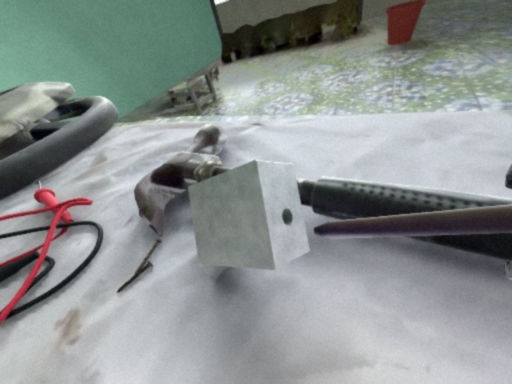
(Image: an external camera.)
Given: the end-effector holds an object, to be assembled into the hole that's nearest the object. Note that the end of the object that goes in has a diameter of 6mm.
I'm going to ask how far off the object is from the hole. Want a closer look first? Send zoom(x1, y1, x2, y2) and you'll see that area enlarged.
zoom(260, 180, 410, 330)
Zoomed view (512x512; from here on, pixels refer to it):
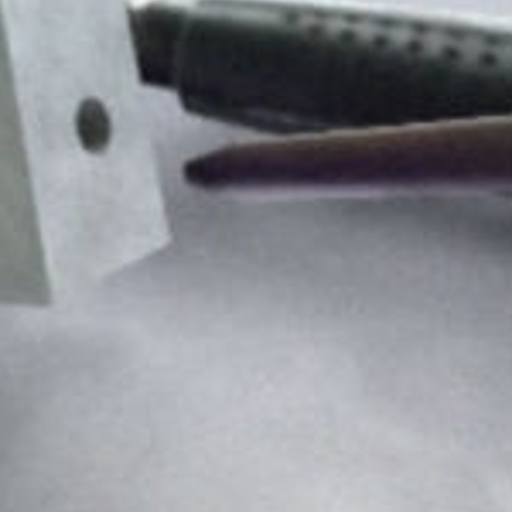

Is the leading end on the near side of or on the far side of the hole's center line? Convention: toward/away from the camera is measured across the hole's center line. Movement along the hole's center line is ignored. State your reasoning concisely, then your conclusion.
Leading end at (190, 173), hole at (94, 126)
Gap along the axis ≈ 8.7 mm
Pushed straight in, it lands at (121, 178)
Its miss has a component of 20.7 px to the far side
Scale that way ≈ 5.0 px/mm
Offset = 20.7 / 5.0 = 4.1 mm
Final answer: Far side

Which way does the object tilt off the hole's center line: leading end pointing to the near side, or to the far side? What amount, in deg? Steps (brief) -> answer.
If it were straight, the object would be seen about 62° from end-on
It's seen about 61° from end-on
Its rear end leans 62 - 61 = 1° to the near side, so its leading end points to the far side
Final answer: Far side, 1°

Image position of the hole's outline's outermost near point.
(76, 126)

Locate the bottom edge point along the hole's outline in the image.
(97, 156)

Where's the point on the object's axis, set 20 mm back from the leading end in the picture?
(396, 160)

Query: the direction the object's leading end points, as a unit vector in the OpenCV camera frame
[-0.72, 0.18, 0.67]

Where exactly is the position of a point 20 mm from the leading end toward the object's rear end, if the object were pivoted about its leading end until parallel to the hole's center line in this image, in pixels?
(396, 159)
